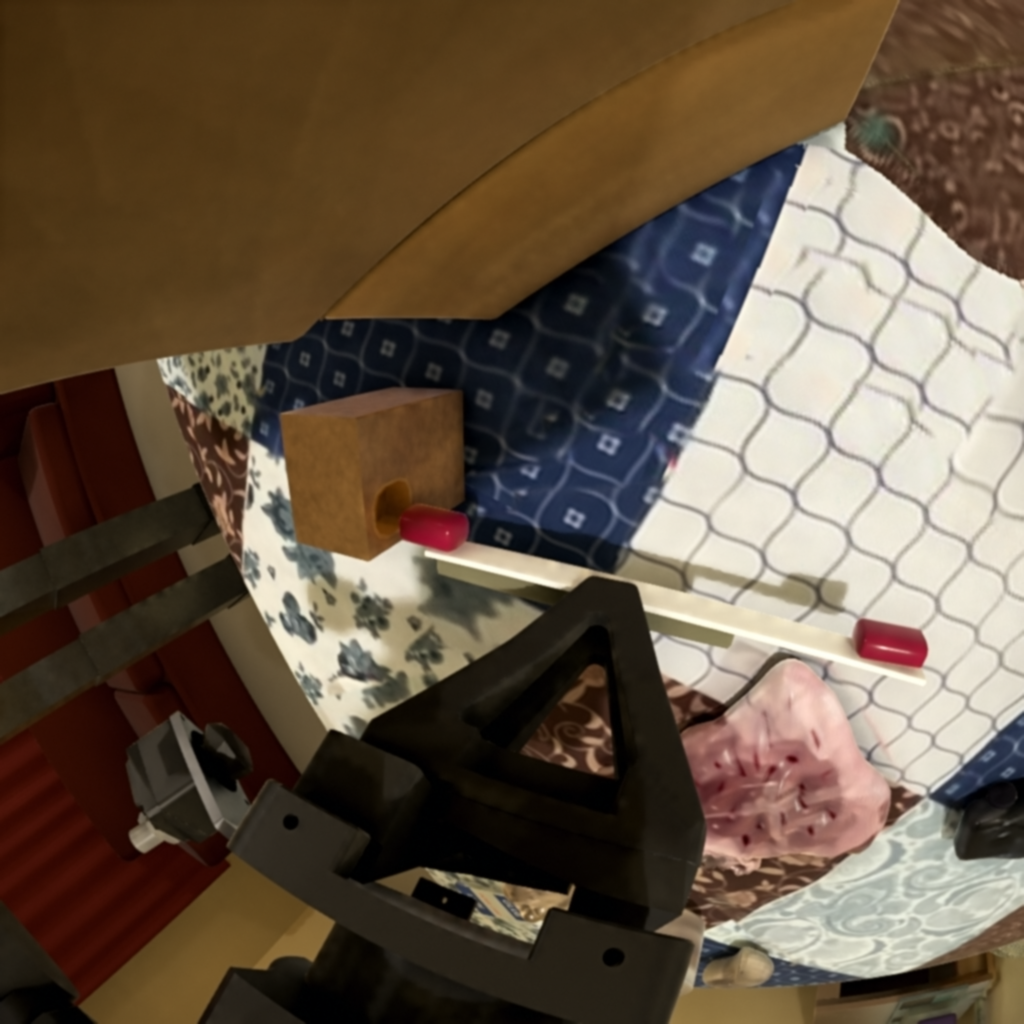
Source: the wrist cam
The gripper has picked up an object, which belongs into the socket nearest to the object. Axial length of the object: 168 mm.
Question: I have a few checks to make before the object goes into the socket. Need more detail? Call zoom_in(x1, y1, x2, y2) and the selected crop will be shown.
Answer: zoom_in(340, 400, 580, 640)
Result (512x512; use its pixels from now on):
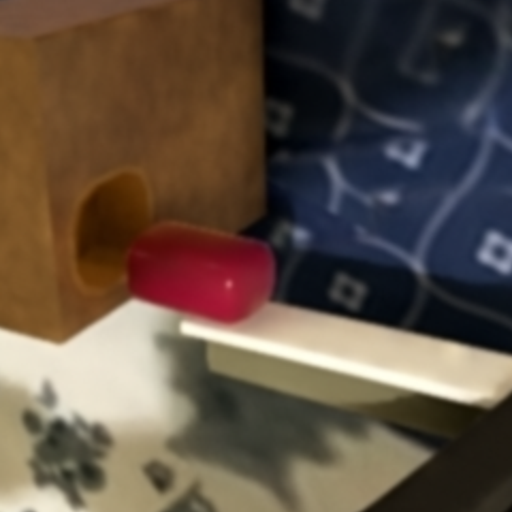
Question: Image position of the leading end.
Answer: [145, 257]
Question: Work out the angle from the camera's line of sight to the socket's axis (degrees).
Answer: 55
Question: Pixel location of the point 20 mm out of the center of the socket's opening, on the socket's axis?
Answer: [223, 250]
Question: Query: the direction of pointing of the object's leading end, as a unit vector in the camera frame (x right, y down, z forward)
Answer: [-0.91, -0.21, 0.36]
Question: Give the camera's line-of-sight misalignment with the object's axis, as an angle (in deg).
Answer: 58
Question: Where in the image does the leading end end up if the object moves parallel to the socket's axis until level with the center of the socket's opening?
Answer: [124, 253]
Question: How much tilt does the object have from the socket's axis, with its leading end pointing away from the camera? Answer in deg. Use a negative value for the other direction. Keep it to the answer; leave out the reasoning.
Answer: -1
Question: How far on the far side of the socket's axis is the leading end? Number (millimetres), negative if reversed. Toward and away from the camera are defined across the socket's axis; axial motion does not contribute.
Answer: 4.3
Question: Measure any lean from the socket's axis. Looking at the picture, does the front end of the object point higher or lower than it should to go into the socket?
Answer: higher
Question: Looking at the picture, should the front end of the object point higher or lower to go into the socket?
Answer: lower
